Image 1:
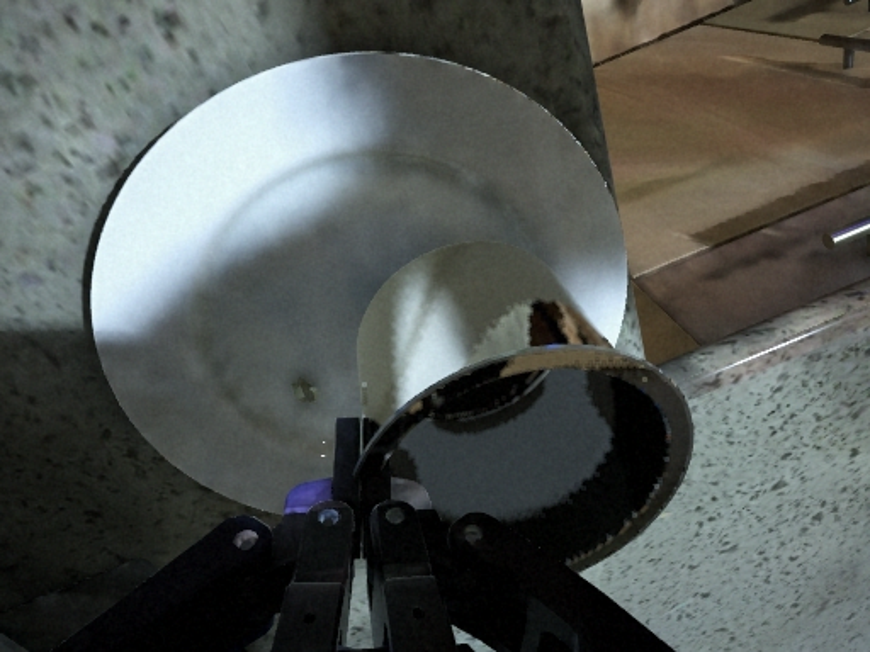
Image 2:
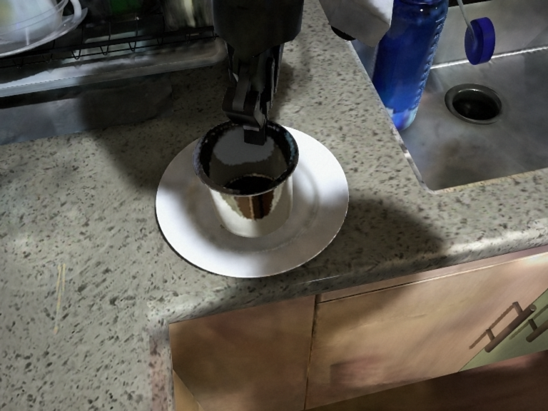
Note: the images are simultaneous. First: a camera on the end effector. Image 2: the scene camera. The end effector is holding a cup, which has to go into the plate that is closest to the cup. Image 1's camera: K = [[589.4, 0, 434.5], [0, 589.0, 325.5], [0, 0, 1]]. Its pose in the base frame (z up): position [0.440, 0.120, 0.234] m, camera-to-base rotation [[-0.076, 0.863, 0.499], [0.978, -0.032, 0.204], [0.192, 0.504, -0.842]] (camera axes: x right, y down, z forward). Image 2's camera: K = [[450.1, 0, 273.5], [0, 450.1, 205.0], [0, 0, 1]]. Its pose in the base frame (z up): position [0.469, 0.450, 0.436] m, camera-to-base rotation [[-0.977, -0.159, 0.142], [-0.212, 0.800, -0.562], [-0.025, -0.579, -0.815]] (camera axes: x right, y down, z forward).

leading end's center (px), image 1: [463, 335]
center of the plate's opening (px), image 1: [381, 343]
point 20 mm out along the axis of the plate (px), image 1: [386, 369]
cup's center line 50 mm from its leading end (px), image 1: [498, 417]
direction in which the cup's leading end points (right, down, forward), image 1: [-0.19, -0.53, 0.83]
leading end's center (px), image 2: [253, 204]
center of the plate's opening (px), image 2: [250, 190]
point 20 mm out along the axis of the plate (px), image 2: [248, 179]
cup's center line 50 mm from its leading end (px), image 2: [249, 175]
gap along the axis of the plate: 17 mm
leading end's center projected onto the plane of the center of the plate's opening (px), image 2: [254, 213]
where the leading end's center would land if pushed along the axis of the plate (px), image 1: [454, 315]
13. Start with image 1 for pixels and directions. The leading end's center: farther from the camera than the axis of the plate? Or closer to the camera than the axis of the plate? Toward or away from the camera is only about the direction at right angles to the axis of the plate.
closer
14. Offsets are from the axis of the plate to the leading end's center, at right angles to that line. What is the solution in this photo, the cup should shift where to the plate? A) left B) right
A
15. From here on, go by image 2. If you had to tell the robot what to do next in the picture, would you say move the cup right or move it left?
I'd say move it left.
